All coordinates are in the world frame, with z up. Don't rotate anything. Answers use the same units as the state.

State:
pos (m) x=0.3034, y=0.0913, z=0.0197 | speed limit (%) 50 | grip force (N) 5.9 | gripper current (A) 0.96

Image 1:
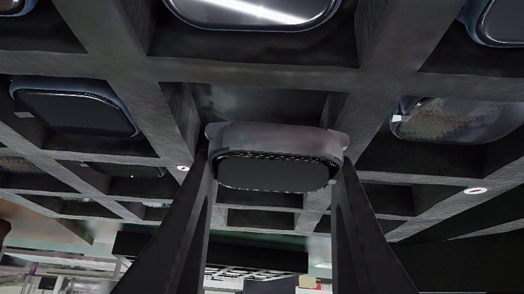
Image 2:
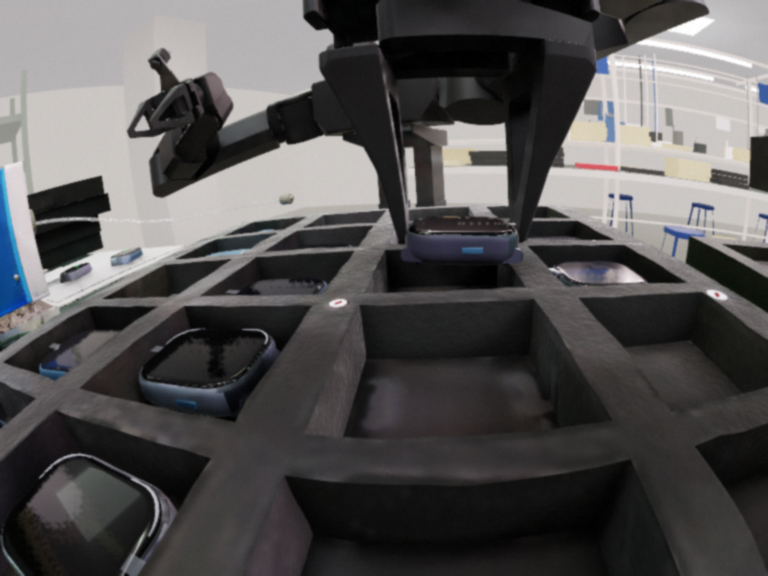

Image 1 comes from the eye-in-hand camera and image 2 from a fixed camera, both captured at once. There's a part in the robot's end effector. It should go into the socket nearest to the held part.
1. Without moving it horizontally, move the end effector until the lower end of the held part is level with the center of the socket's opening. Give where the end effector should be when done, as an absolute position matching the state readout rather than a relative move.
x=0.3034, y=0.0913, z=0.0161
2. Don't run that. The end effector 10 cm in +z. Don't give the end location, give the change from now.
x=0.0000, y=0.0000, z=0.1000
